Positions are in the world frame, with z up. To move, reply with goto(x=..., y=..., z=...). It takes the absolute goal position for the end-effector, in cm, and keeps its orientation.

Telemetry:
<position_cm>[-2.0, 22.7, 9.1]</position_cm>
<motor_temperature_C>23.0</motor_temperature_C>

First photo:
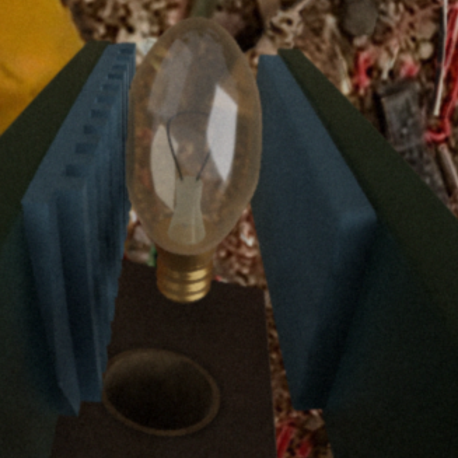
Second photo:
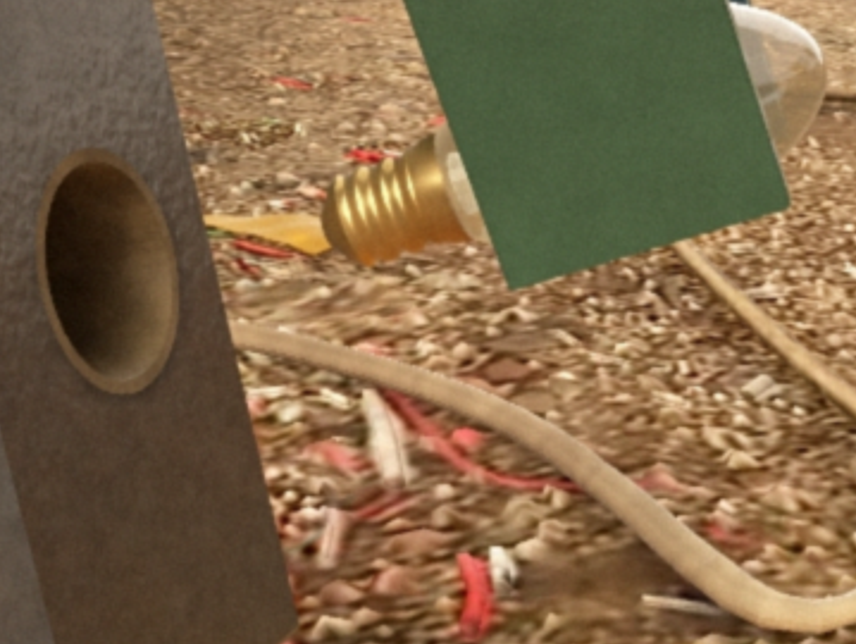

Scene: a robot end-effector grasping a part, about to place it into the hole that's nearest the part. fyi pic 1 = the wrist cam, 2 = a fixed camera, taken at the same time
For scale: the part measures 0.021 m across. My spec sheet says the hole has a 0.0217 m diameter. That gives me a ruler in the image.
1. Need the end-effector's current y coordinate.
22.7

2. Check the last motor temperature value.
23.0 C
